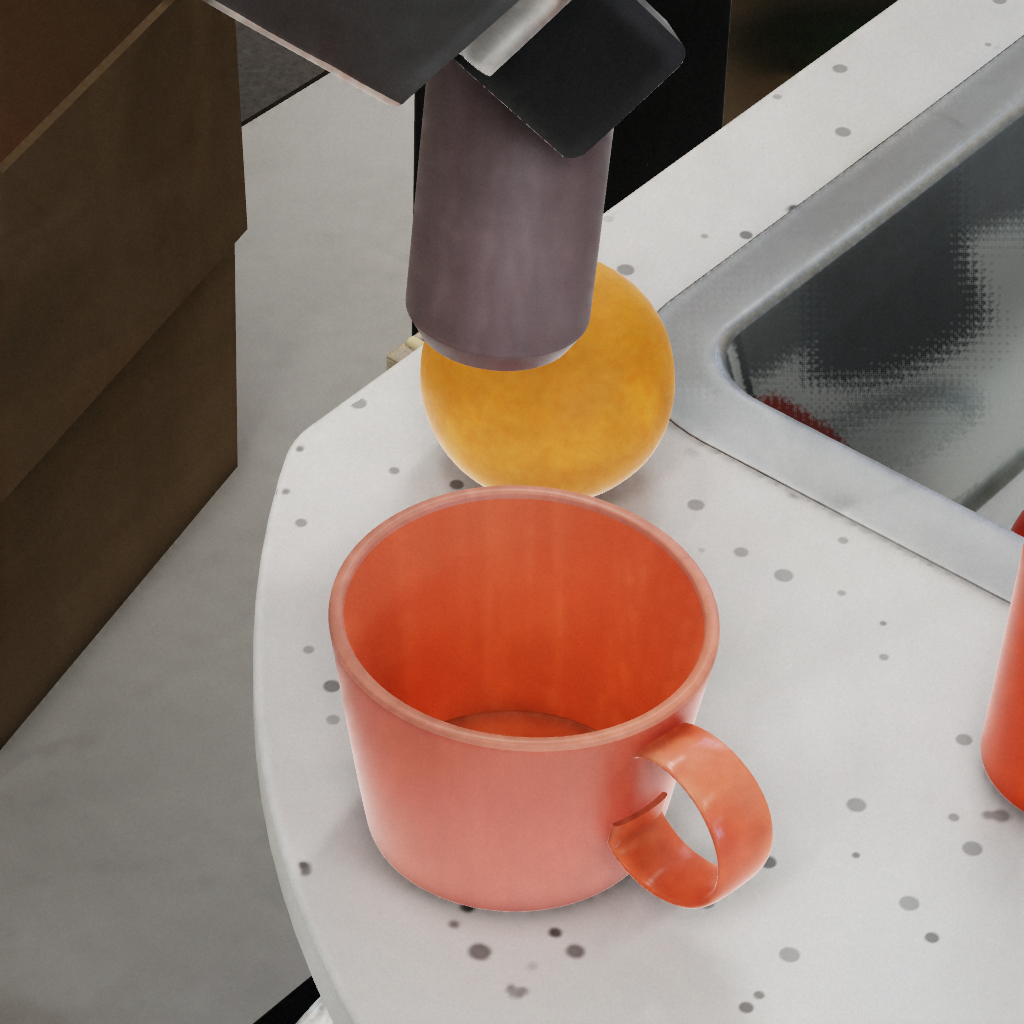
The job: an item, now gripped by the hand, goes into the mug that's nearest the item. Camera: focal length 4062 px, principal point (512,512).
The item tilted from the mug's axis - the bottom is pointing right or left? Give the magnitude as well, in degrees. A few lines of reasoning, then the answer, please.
Bottom at (495,330)
30 mm back along its center line: (514,153)
If it were straight, that would be at (501,165)
The difference has a component of 12.3 px right
At about 6.94 px/mm, that's 12.3 / 6.94 = 1.8 mm
Its back end leans asin(1.8 / 30) = 3° that way, so its bottom points left
Answer: 3 degrees left

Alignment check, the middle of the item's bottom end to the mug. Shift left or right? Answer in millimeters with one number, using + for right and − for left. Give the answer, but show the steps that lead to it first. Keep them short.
Bottom at (495,330), mug at (525,612)
Gap along the axis ≈ 28.2 mm
Pushed straight in, it lands at (489,475)
Its miss has a component of 41.7 px left
Scale that way ≈ 6.66 px/mm
Offset = 41.7 / 6.66 = 6.3 mm
Answer: 6.3

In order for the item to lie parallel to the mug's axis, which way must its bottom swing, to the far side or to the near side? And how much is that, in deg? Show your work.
Bottom at (495,330)
30 mm back along its center line: (514,153)
If it were straight, that would be at (501,165)
The difference has a component of 13.1 px to the far side
At about 4.03 px/mm, that's 13.1 / 4.03 = 3.3 mm
Its back end leans asin(3.3 / 30) = 6° that way, so its bottom points to the near side
Answer: 6 degrees to the far side

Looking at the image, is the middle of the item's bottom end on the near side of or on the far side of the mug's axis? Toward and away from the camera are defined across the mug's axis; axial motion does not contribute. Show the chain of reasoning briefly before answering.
Bottom at (495,330), mug at (525,612)
Gap along the axis ≈ 28.2 mm
Pushed straight in, it lands at (489,475)
Its miss has a component of 135.3 px to the far side
Scale that way ≈ 4.35 px/mm
Offset = 135.3 / 4.35 = 31.1 mm
Answer: Far side
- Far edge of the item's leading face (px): (497,287)
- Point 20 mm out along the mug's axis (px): (530,509)
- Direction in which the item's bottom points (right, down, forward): [-0.10, 0.82, 0.56]
